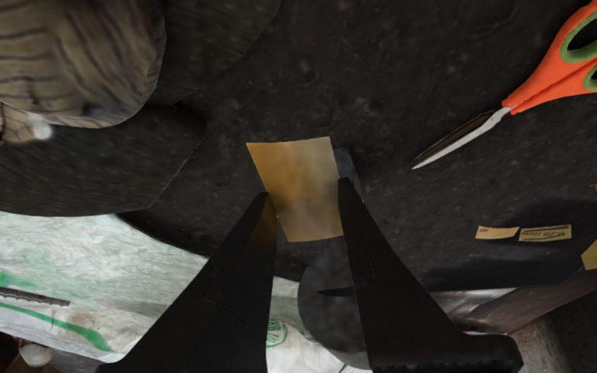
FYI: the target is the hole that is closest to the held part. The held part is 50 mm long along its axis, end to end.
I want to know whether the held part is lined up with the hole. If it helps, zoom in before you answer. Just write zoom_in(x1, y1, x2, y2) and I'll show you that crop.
zoom_in(200, 93, 480, 373)
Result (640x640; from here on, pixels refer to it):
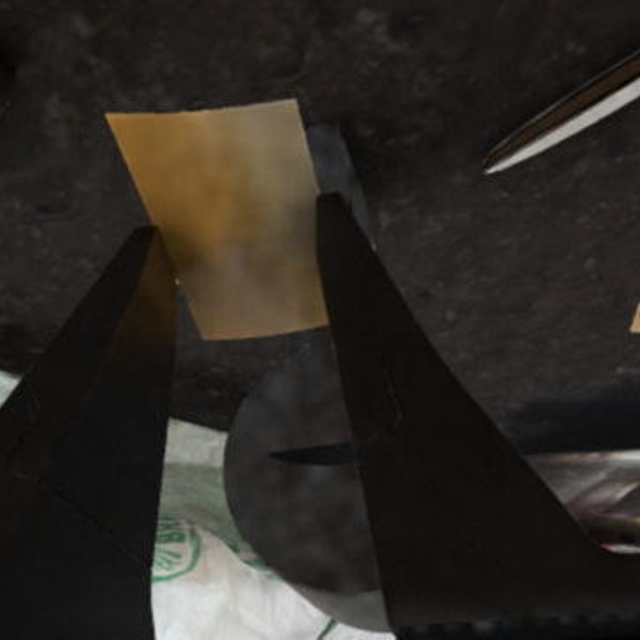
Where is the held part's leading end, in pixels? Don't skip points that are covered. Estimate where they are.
(276, 334)
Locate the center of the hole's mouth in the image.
(347, 453)
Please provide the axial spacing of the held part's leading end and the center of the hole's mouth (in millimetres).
21.3
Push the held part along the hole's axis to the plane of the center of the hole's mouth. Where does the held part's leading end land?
(307, 382)
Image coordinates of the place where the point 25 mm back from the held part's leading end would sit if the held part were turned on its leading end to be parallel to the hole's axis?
(232, 262)
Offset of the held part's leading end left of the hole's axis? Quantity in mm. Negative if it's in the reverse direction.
6.9
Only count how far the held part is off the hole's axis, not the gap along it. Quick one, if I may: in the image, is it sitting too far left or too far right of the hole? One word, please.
left
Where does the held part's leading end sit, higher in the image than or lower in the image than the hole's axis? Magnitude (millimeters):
15.5 mm higher
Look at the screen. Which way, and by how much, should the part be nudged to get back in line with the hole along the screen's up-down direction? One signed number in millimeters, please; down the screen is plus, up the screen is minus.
+15.5 mm
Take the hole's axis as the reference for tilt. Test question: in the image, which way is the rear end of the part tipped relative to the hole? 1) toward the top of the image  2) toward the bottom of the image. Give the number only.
1
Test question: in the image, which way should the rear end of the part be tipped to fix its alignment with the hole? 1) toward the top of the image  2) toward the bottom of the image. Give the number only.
2
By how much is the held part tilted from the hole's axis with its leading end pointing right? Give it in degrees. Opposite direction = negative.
1
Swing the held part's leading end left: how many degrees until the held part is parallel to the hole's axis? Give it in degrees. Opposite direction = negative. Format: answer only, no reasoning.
1
